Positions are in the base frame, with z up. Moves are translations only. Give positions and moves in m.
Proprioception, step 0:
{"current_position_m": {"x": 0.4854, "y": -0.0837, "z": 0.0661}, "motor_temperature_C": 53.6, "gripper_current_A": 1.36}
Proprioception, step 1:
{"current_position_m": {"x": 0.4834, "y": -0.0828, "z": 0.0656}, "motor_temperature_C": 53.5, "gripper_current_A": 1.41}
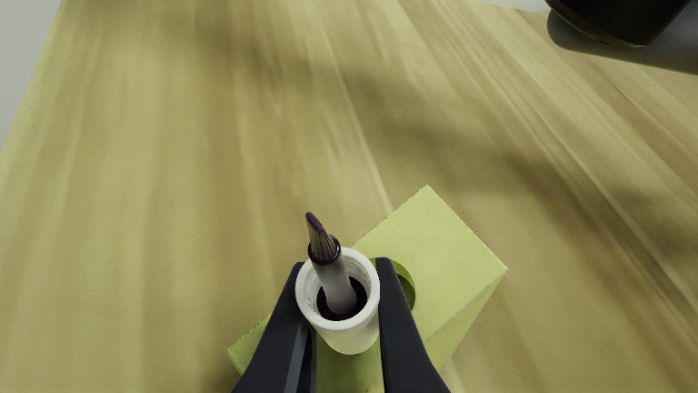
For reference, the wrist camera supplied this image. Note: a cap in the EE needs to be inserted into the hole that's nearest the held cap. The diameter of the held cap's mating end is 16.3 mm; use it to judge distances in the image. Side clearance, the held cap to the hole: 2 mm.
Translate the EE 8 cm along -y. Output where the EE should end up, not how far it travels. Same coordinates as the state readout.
{"x": 0.4834, "y": -0.1628, "z": 0.0656}
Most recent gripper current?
1.41 A
